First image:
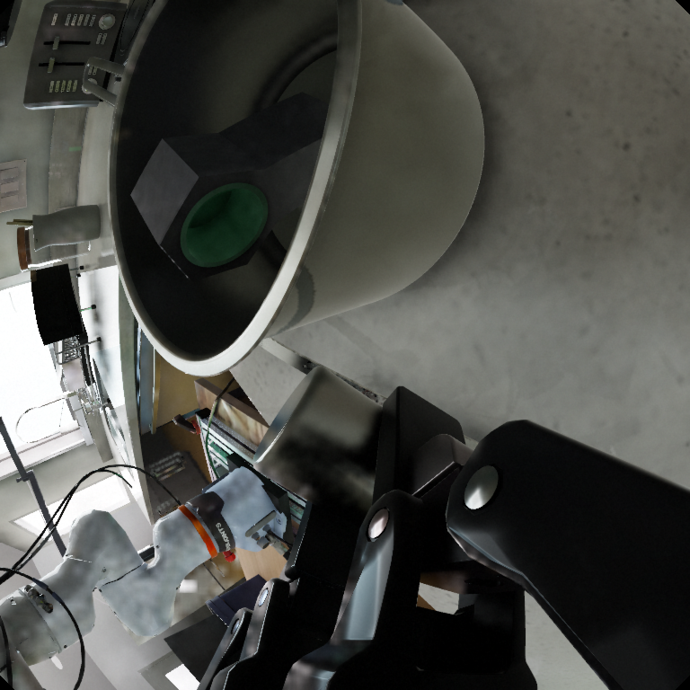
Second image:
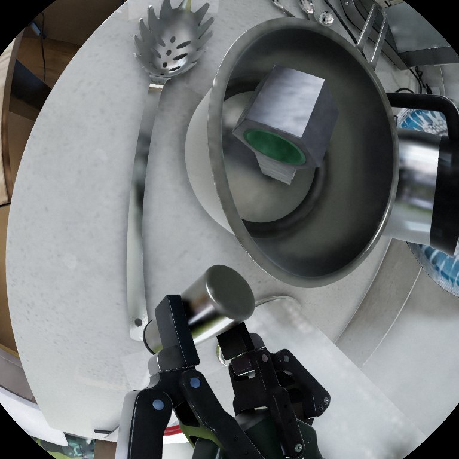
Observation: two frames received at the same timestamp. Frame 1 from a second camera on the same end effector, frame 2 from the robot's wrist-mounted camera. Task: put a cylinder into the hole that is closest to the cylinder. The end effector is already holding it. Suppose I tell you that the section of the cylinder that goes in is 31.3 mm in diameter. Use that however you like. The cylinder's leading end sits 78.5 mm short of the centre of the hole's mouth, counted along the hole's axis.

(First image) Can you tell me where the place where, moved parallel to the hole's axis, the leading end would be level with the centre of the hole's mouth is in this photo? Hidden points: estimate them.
(161, 239)

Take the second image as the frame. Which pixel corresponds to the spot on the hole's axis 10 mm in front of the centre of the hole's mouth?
(267, 162)

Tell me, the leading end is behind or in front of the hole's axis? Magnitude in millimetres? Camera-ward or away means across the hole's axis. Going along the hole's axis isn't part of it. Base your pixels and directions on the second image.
in front, 24.9 mm

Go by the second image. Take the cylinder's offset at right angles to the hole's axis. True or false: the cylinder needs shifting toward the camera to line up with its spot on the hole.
False

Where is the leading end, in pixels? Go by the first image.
(283, 414)

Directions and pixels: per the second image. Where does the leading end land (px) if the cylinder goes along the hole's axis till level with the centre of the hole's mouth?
(302, 141)

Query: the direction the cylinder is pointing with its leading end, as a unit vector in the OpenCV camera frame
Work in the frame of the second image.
[0.63, -0.65, -0.43]

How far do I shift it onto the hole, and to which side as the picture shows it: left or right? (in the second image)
12.6 mm to the left

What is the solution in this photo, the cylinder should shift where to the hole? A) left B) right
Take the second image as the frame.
A

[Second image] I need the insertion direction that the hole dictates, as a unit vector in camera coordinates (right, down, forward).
[0.42, -0.90, -0.10]

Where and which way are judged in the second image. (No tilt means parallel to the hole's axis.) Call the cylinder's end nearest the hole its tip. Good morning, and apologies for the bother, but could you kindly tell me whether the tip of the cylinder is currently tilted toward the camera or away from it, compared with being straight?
Toward

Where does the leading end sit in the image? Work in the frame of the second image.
(233, 289)

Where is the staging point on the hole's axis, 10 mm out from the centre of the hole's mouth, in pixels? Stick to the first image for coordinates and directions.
(237, 240)

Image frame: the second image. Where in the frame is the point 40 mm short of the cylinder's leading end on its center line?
(190, 320)

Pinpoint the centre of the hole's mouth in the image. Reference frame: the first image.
(226, 227)

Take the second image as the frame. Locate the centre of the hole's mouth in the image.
(274, 148)

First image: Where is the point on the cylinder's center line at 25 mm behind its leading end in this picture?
(362, 464)

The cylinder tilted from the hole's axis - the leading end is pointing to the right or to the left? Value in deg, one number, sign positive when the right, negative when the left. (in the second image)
18.7

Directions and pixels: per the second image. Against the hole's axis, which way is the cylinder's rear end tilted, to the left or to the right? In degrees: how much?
left, 18.7°
